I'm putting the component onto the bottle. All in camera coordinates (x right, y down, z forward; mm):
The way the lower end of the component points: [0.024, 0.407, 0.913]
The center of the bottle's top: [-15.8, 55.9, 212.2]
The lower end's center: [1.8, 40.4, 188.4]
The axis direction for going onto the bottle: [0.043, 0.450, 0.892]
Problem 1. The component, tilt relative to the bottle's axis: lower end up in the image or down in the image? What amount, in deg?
2.7° up
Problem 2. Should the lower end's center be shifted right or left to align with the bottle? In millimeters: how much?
18.8 mm left
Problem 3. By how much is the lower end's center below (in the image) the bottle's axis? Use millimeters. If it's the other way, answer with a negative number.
-3.1
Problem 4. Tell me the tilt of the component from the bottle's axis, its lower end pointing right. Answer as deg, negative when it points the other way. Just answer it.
-1.1
